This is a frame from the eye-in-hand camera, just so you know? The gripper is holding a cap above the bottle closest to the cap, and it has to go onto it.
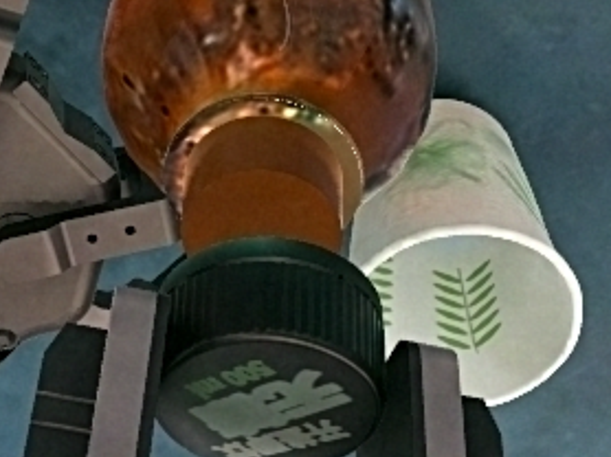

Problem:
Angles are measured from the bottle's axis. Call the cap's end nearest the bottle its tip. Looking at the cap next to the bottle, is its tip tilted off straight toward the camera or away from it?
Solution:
Its tip is tilted off toward the camera.
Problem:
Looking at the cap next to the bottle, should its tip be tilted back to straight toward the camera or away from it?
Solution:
Its tip should be tilted back away from the camera.
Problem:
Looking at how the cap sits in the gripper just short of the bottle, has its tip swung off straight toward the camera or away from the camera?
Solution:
Its tip has swung 8° toward the camera.
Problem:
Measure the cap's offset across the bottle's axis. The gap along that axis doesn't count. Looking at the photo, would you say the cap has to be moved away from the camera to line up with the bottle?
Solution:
Yes
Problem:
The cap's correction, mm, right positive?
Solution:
-2 mm
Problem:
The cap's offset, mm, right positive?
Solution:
2 mm
